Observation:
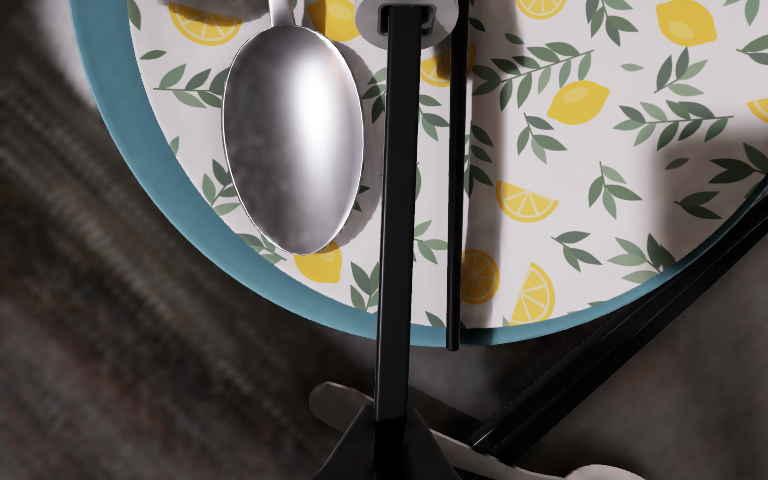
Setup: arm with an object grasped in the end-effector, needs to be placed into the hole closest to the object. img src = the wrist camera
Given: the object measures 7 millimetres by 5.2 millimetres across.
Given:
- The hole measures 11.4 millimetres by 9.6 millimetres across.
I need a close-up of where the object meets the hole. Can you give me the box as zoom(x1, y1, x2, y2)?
zoom(320, 0, 500, 180)
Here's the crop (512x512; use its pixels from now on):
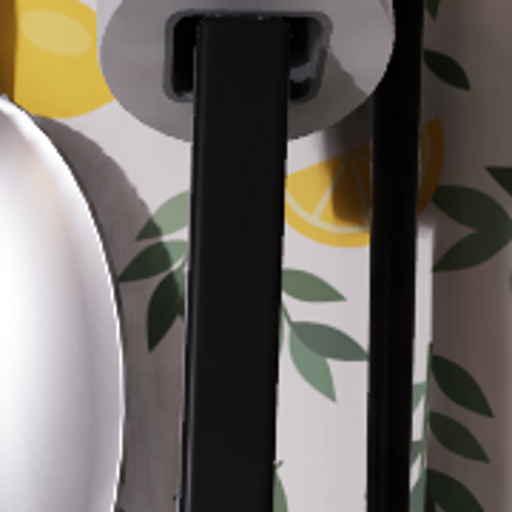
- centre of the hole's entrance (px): [245, 59]
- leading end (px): [242, 30]
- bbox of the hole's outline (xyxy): [170, 14, 326, 99]
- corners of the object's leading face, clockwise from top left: [198, 9], [293, 15], [284, 49], [194, 44]
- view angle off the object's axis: 63 degrees
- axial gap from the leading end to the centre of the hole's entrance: 0.7 mm
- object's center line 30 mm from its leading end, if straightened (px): [253, 402]
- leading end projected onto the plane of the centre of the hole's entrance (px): [242, 21]
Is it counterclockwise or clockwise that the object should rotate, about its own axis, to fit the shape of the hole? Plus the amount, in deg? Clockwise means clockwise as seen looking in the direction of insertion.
counterclockwise, 1 degree
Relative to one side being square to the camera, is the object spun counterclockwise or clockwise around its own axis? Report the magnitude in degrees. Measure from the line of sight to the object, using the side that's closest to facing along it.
clockwise, 5 degrees
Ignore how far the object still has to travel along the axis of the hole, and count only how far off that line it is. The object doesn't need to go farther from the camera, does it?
Yes, it does.
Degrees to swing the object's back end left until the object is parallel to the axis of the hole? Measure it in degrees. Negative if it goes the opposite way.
-4
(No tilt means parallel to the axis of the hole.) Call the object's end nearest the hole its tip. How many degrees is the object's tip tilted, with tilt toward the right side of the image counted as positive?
4°
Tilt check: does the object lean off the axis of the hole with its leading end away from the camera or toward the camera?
toward
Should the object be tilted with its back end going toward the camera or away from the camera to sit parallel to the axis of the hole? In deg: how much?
toward, 12 degrees
